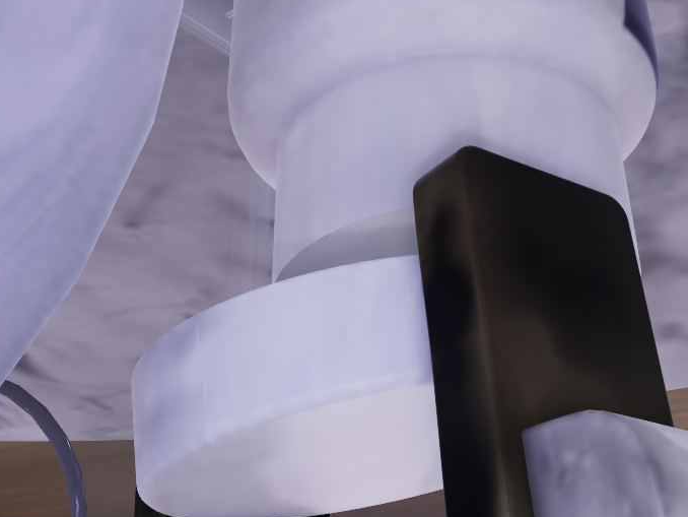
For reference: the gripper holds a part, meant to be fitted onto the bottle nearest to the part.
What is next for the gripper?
Tilt the part's tail end 8 degrees left and 6 degrees towards the camera, pivoting on its leading end. Move the part 10 mm right and 3 mm away from the camera. Then push it straight on.
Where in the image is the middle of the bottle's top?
(457, 296)
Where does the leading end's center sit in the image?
(364, 347)
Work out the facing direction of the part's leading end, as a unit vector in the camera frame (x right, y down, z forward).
[-0.21, -0.84, 0.49]
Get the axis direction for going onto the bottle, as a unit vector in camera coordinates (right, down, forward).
[-0.08, -0.80, 0.59]
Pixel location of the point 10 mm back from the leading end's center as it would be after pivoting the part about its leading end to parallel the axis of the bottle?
(366, 441)
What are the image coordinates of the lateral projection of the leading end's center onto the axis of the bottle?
(462, 352)
